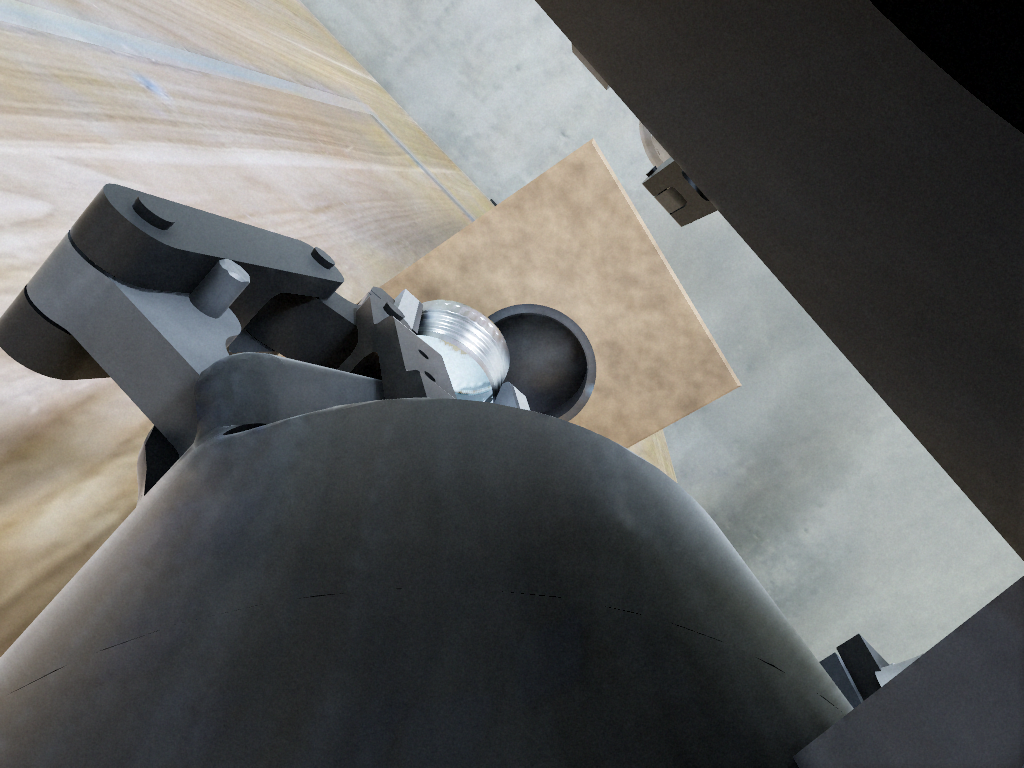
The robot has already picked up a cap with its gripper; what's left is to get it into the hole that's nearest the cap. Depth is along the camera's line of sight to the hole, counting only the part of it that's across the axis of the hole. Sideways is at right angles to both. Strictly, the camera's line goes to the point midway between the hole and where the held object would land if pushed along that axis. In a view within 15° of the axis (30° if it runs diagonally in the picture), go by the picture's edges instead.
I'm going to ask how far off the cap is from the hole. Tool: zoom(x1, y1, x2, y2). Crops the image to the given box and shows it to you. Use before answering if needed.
zoom(270, 110, 720, 560)
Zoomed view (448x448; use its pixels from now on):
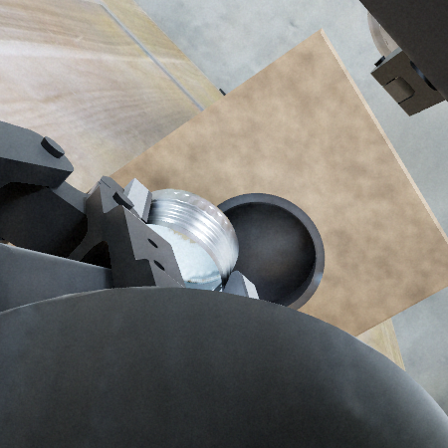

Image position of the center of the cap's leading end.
[183, 237]

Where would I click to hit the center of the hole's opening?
[257, 259]

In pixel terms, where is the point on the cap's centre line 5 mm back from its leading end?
[178, 247]

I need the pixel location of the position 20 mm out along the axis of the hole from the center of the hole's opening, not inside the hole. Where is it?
[251, 279]

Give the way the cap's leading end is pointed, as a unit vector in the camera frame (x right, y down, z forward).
[0.26, -0.63, 0.73]

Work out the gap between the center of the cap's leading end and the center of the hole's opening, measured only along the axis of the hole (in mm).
7.3

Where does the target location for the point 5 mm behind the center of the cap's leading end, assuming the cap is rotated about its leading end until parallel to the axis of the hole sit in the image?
[180, 241]

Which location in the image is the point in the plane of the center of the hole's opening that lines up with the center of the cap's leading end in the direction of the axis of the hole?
[188, 231]

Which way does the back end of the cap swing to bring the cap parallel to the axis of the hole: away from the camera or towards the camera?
Towards

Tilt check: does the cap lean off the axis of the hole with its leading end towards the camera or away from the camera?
Towards
